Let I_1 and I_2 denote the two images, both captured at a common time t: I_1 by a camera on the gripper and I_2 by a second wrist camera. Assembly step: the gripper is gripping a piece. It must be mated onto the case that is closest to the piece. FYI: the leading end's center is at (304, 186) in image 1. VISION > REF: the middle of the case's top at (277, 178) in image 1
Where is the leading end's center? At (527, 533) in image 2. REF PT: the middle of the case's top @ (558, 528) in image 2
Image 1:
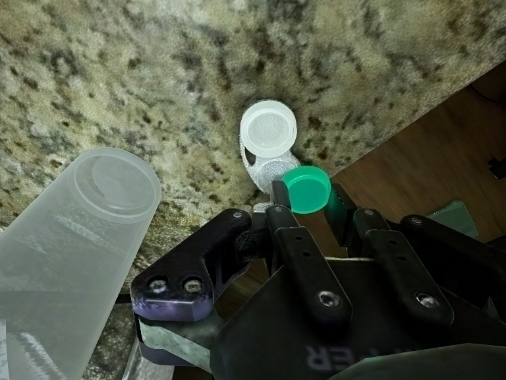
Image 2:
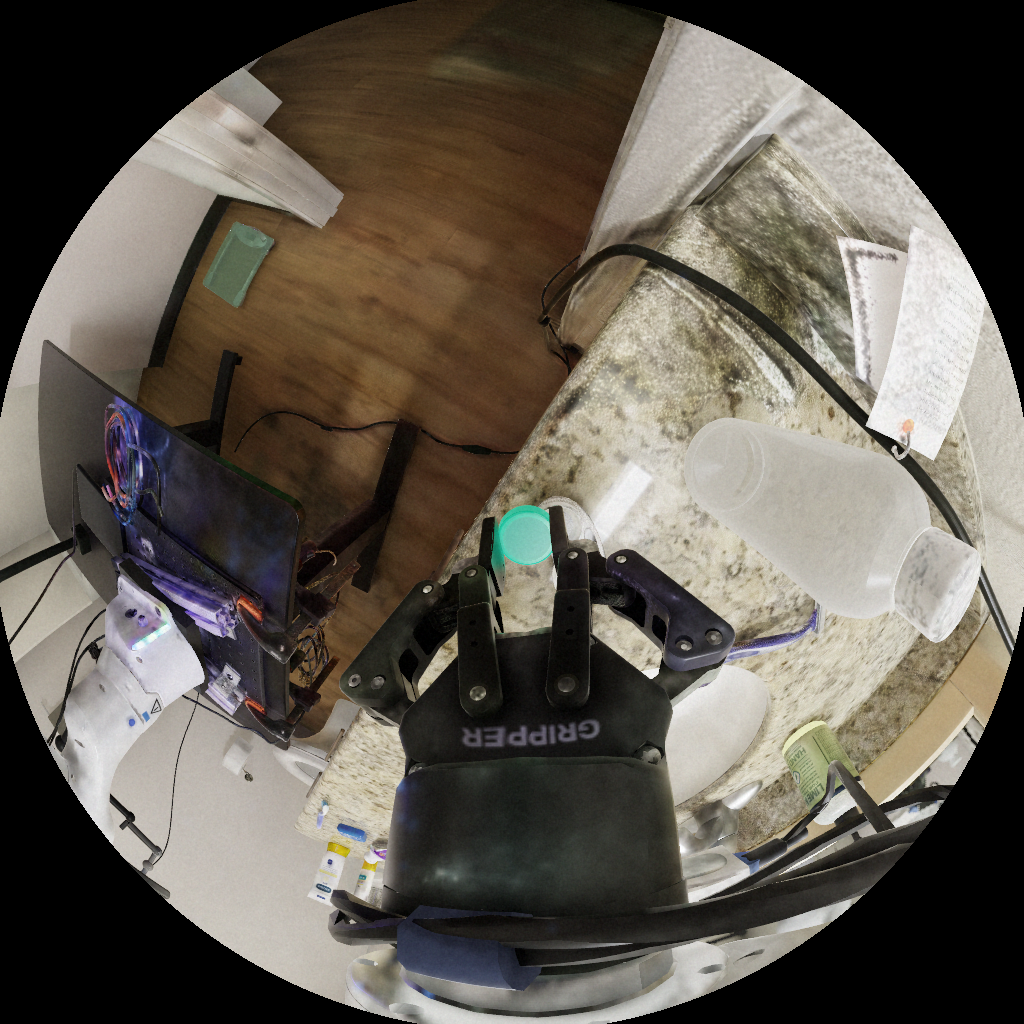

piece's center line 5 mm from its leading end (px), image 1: (305, 191)
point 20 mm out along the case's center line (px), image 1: (279, 199)
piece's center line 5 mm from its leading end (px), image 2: (527, 536)
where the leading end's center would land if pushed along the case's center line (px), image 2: (527, 529)
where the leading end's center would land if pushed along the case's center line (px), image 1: (303, 182)
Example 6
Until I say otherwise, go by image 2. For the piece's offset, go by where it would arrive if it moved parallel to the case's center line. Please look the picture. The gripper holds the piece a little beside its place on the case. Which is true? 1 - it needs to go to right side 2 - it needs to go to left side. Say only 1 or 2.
1
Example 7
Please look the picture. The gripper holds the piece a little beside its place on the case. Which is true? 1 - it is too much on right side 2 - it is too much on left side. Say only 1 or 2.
2
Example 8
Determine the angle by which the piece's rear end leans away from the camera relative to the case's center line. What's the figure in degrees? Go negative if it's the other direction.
0
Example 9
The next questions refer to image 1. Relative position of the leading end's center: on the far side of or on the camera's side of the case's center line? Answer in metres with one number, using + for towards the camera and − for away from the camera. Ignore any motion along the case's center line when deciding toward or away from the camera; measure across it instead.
-0.0065
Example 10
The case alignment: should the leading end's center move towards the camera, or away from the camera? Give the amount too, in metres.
towards, 0.0065 m
